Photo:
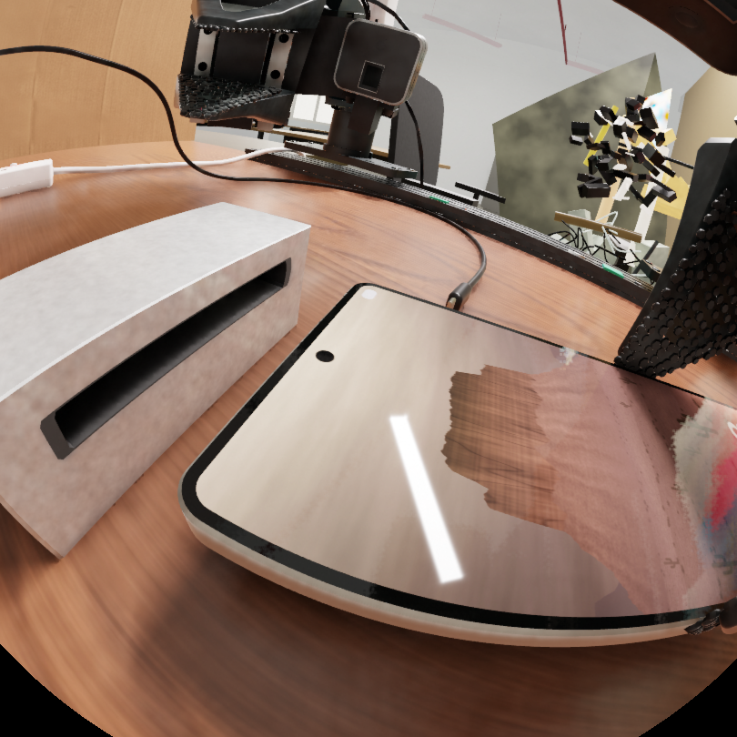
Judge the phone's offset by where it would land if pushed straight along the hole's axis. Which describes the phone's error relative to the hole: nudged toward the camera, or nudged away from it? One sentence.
It's nudged toward the camera.
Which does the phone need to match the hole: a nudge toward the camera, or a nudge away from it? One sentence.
It needs a nudge away from the camera.
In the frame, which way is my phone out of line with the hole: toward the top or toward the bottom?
top
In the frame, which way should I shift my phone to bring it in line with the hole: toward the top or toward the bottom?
bottom
